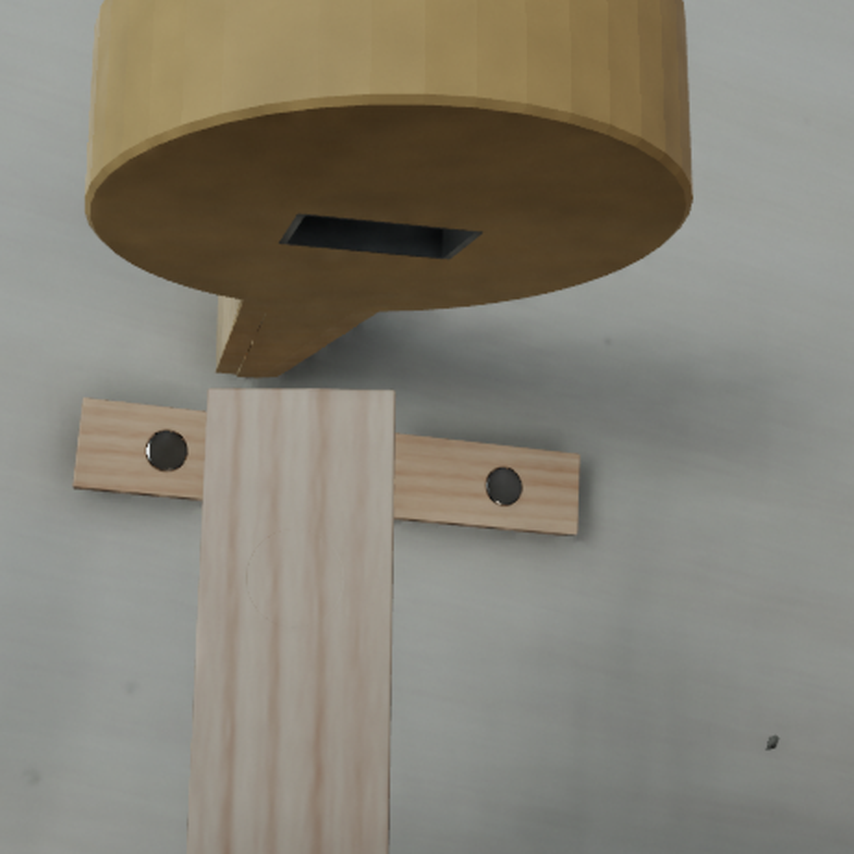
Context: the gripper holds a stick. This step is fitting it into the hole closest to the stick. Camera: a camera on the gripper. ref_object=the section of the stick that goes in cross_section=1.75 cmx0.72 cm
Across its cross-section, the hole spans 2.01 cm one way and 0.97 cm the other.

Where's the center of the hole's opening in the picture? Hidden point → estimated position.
[378, 238]
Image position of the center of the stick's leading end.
[304, 395]
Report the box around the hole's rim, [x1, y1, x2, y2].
[286, 215, 474, 258]
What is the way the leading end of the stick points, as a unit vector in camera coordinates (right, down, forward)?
[0.04, -0.99, 0.16]
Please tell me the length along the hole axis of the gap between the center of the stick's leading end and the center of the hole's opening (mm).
22.2 mm
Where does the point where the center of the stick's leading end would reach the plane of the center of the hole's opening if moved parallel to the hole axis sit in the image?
[308, 175]
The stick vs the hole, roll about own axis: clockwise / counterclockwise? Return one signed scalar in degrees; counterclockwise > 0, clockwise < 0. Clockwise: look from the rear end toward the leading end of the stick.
18
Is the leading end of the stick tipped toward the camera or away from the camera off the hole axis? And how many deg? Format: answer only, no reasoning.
Away, 1°
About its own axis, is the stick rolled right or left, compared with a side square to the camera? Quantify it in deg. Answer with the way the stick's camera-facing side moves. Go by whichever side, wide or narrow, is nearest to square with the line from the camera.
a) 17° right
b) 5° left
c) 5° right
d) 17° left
b
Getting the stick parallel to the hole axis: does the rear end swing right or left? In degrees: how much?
Right, 1°
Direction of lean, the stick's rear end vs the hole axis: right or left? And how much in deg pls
Left, 1°
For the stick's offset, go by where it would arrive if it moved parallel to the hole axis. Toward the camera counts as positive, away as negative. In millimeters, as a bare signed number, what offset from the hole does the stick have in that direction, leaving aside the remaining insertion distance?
18.6
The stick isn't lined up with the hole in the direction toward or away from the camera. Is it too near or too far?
Too near
